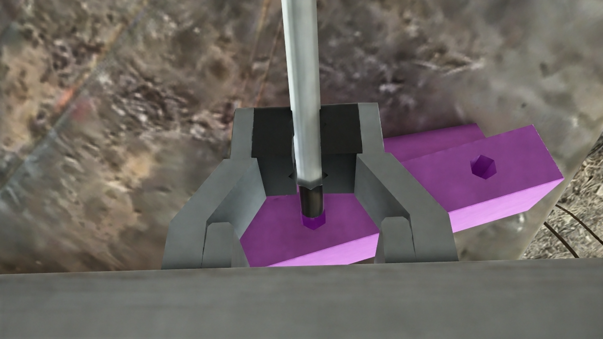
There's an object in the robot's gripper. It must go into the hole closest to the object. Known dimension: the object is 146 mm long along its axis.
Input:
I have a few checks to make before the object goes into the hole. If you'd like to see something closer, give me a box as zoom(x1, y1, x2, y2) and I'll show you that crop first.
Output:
zoom(200, 109, 430, 339)
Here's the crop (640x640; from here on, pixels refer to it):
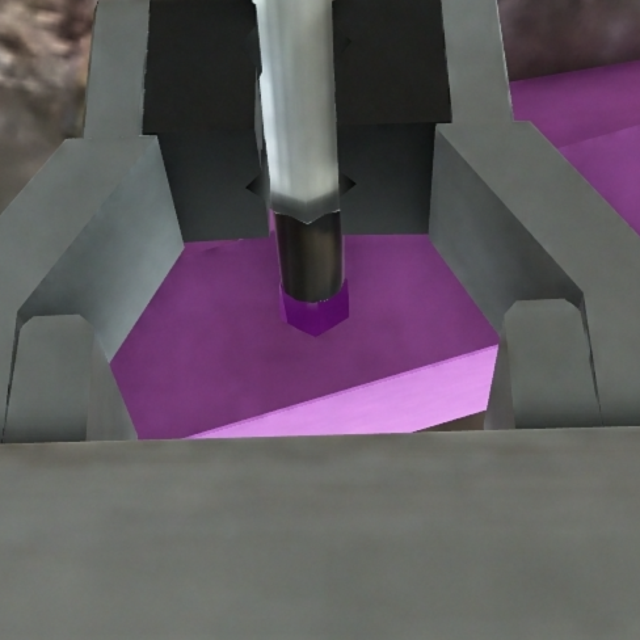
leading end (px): (313,287)

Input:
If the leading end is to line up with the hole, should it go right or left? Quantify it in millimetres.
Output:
0 mm
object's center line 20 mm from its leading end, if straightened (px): (304,216)
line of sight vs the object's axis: 46°
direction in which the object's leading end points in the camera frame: [0.06, 0.78, 0.62]

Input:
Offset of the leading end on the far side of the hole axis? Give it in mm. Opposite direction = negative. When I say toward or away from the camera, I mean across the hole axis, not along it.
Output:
-8

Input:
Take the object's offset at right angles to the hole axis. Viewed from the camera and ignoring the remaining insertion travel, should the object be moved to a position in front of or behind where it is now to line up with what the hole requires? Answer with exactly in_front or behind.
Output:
behind
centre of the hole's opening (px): (314,299)
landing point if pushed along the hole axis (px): (321,356)

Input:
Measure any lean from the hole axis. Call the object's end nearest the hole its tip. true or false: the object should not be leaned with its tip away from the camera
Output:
false

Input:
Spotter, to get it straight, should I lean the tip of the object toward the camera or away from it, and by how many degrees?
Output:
Away from the camera, 27°
